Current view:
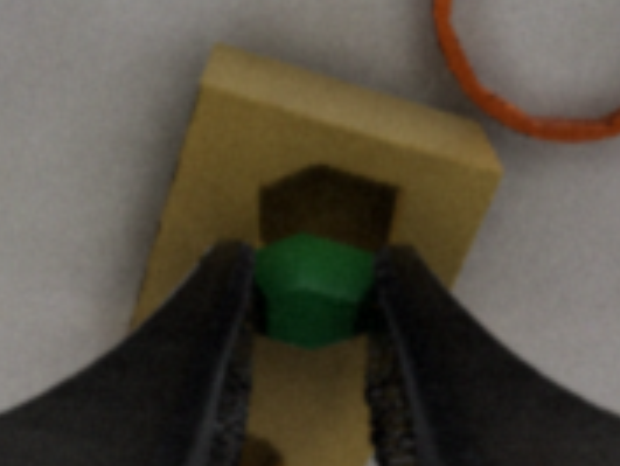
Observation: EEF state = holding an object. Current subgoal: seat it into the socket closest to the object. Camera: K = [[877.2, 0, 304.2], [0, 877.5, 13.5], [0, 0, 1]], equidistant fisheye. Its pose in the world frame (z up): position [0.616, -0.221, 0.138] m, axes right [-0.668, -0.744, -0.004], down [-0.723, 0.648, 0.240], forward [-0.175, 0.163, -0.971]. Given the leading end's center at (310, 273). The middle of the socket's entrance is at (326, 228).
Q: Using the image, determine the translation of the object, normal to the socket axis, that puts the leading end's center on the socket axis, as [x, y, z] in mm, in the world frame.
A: [2.6, -5.5, 0.0]
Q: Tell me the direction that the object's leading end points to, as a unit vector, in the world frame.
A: [-0.02, 0.00, -1.00]
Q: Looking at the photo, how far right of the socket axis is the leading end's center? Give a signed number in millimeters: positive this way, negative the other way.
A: -2.5
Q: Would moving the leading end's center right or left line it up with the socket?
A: right
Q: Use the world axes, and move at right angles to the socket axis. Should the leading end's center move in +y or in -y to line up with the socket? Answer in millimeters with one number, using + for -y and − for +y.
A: +5.5
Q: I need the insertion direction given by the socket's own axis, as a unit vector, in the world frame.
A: [0.00, 0.00, -1.00]
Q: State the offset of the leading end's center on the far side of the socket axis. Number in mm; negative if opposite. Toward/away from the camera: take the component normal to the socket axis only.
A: +5.6
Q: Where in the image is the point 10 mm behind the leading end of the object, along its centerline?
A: (309, 308)
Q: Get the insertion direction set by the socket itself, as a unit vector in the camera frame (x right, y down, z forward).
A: [0.00, -0.24, 0.97]
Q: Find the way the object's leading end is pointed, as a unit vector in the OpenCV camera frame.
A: [0.01, -0.22, 0.97]
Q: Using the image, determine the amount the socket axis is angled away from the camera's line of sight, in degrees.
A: 27.9 degrees
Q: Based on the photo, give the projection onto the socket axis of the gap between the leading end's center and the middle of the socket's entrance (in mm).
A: 3.7 mm
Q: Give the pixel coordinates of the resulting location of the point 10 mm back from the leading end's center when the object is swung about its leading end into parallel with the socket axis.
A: (310, 309)
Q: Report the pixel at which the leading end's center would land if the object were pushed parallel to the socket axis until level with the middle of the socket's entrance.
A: (310, 260)
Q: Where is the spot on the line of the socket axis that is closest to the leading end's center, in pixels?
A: (326, 240)
